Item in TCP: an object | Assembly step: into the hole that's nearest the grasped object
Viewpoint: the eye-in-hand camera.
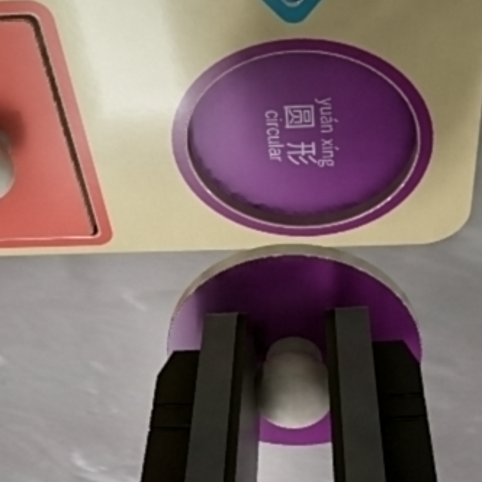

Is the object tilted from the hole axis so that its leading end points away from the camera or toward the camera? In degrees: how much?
11° away
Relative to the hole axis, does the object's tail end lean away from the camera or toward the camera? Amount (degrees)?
11° toward
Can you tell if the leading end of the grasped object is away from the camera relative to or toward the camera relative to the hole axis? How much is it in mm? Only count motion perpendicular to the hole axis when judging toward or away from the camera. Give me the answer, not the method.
9.9 mm away
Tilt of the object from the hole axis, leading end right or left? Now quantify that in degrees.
1° right
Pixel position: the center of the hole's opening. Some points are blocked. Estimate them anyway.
[302, 147]
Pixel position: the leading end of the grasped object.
[294, 344]
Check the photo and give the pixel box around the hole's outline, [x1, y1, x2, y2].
[189, 54, 418, 226]
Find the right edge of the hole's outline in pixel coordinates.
[418, 148]
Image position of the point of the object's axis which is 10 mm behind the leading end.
[293, 386]
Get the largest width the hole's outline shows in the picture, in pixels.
229
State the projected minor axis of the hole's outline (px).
171
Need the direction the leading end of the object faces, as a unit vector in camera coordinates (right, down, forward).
[0.03, -0.58, 0.81]
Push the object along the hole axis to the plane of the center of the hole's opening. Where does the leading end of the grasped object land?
[296, 185]
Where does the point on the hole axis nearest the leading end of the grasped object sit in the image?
[300, 307]
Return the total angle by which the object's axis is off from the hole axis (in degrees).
11
